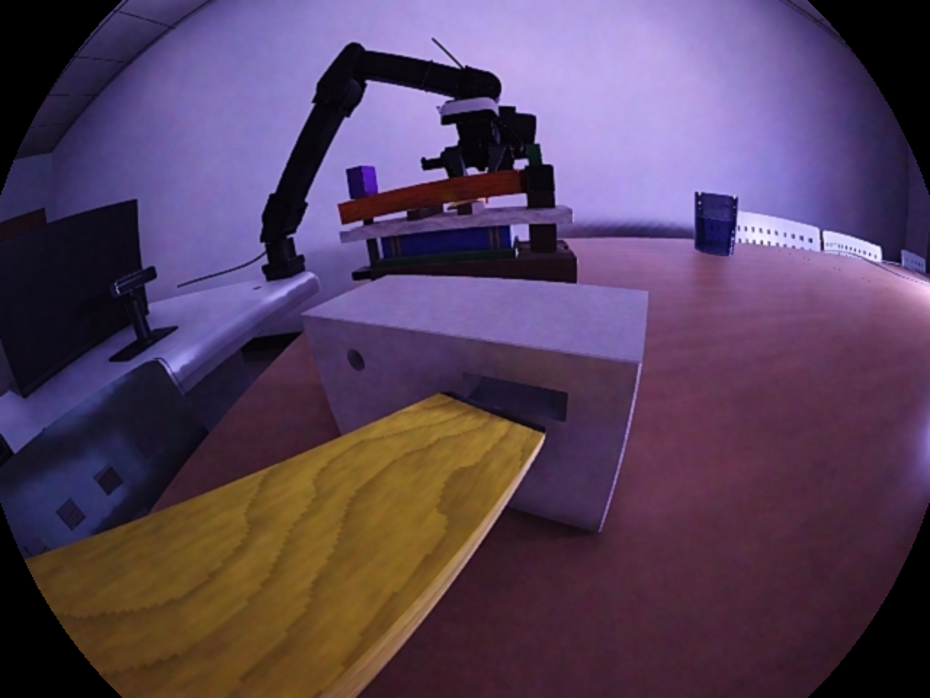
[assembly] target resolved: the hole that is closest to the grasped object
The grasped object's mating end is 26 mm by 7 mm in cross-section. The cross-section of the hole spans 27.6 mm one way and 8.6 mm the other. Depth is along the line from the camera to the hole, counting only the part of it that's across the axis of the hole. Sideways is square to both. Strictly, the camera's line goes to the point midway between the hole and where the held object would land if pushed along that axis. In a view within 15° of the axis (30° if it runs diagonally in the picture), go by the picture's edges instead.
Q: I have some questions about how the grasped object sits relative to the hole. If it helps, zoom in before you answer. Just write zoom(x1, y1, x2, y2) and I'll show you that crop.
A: zoom(160, 218, 640, 698)
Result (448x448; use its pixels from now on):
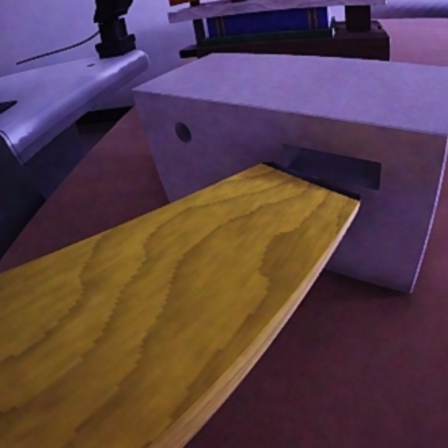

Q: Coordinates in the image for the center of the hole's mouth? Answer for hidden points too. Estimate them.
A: (329, 166)

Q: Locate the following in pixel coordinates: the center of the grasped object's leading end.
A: (314, 180)

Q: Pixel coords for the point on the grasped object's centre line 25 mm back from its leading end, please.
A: (261, 226)

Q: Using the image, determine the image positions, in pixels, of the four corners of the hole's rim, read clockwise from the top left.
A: (281, 143), (381, 162), (379, 190), (285, 169)

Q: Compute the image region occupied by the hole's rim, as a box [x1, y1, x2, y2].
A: [281, 143, 381, 190]

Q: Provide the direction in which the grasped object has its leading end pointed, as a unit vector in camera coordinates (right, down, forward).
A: [0.46, -0.18, 0.87]

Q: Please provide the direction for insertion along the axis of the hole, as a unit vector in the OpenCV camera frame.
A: [0.50, -0.43, 0.75]

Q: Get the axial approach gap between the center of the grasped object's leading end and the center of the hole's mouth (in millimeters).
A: 7

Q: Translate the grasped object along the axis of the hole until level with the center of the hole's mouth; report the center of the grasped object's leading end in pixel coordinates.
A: (325, 165)

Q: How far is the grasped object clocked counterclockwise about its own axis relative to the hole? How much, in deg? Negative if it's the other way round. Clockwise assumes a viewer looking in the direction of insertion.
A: -10

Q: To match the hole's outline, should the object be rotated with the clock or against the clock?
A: against

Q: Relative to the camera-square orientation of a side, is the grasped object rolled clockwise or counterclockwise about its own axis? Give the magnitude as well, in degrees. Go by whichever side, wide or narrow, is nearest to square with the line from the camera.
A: 30° counterclockwise

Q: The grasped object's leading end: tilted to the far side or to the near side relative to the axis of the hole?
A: Far side

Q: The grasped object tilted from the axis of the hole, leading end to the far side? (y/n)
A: Yes
